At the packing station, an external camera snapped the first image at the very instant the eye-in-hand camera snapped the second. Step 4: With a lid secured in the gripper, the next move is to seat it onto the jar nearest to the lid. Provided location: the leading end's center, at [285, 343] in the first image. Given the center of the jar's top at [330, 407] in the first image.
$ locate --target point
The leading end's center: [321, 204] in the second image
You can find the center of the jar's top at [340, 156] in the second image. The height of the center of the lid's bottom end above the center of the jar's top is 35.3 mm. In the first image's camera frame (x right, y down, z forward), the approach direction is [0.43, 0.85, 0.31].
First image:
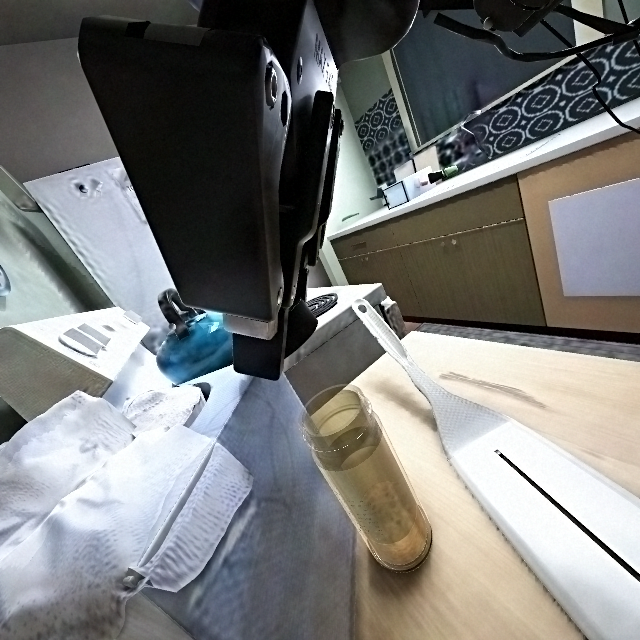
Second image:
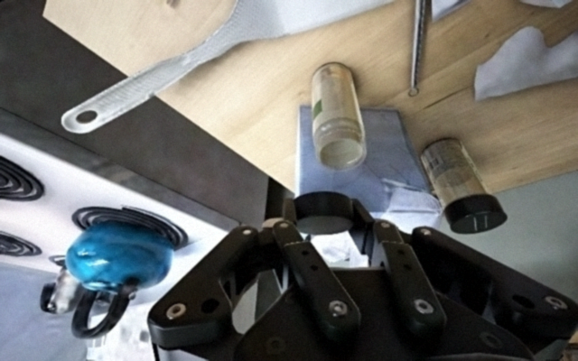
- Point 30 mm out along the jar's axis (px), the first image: [303, 359]
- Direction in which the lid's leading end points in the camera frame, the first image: [0.55, 0.78, 0.28]
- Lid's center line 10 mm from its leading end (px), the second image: [321, 218]
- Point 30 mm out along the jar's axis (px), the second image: [345, 189]
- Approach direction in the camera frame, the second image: [0.03, -0.79, 0.61]
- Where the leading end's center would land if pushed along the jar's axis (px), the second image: [318, 165]
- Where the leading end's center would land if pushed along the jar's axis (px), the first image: [314, 394]

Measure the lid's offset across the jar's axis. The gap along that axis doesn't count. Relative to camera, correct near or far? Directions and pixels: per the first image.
Near

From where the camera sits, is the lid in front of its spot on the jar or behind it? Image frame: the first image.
behind

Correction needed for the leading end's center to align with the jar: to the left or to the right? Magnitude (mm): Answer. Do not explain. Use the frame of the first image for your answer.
4 mm right

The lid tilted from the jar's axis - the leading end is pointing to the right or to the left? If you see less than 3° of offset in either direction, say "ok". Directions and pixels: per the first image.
Right

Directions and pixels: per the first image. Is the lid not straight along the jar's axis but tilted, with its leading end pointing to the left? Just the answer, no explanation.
No
